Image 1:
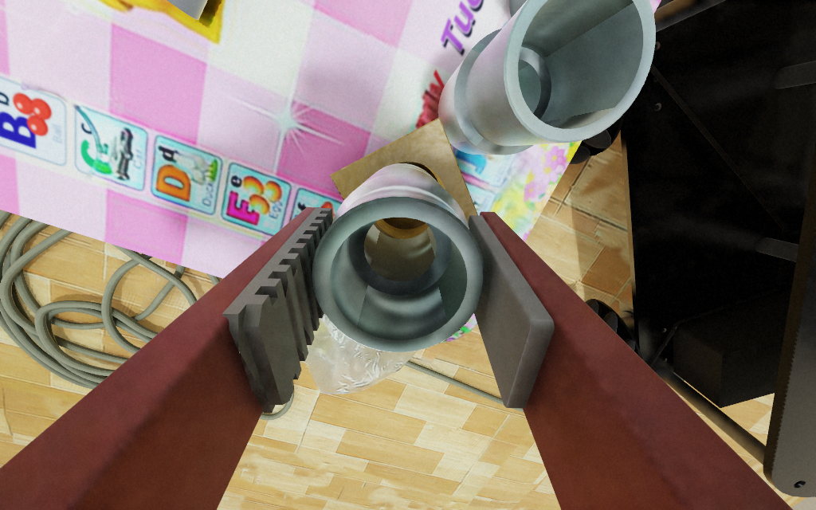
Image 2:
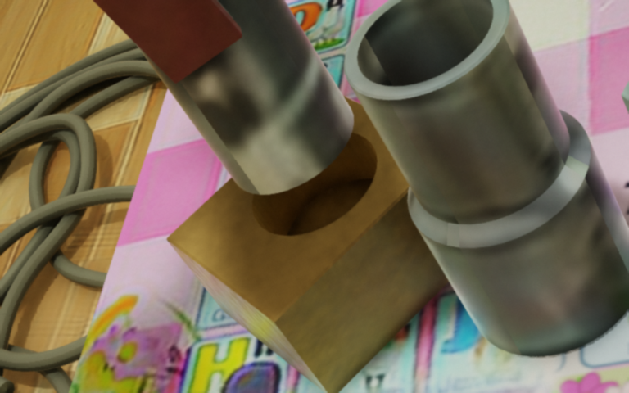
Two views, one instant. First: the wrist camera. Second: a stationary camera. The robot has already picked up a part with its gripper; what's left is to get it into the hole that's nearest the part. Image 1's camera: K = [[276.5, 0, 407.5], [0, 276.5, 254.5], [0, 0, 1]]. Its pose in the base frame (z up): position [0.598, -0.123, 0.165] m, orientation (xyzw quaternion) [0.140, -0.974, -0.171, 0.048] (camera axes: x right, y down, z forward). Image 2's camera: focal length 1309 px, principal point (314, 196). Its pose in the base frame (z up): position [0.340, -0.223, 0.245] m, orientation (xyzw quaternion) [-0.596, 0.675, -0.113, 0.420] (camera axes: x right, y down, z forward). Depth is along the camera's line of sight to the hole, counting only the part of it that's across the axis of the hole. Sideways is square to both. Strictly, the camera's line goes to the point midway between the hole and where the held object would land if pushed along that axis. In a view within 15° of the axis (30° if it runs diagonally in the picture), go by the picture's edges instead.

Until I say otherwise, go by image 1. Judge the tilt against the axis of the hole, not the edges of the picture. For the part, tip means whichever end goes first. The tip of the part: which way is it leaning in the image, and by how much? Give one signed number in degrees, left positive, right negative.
-2°

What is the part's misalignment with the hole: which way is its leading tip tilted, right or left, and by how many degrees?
Right, 2 degrees

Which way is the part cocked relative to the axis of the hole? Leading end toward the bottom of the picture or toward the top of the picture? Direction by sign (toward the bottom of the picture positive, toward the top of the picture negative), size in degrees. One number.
-1

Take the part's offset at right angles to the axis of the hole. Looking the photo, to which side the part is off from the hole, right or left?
Left

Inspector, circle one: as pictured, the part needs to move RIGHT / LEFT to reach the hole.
Right
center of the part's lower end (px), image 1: (401, 206)
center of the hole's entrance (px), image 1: (408, 202)
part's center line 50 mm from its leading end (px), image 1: (400, 243)
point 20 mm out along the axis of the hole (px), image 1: (410, 210)
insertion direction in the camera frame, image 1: [-0.05, -0.35, 0.94]
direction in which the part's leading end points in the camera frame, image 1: [-0.01, -0.36, 0.93]
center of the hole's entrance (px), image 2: (313, 182)
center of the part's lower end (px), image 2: (292, 143)
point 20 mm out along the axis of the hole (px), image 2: (279, 130)
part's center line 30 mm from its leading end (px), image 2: (236, 59)
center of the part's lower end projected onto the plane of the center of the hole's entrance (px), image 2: (311, 174)
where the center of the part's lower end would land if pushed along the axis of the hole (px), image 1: (401, 202)
